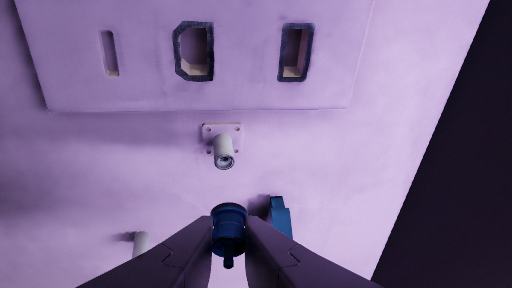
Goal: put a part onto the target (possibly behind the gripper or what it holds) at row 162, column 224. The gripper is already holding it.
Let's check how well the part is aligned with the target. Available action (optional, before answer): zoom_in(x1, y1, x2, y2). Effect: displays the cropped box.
zoom_in(160, 110, 330, 280)
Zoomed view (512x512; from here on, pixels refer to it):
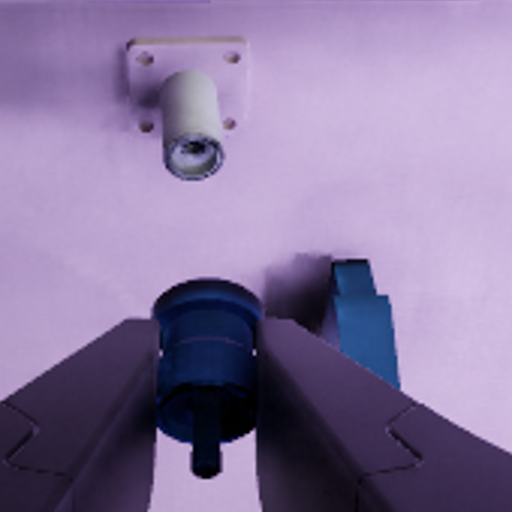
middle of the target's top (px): (194, 159)
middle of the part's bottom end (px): (207, 312)
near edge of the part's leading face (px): (204, 275)
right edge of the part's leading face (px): (264, 309)
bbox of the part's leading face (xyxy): [151, 275, 264, 347]
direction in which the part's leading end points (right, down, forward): [-0.04, -0.66, 0.75]
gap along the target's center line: 24.8 mm
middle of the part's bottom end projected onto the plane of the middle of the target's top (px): (195, 177)
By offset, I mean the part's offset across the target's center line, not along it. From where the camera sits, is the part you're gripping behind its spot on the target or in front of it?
Behind
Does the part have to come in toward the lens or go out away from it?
in
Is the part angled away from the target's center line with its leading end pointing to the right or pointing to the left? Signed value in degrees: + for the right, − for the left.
4.6
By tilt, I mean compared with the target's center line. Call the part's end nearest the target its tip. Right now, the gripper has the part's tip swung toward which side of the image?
Right
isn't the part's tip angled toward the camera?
yes
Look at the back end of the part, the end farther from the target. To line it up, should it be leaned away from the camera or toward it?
Toward it
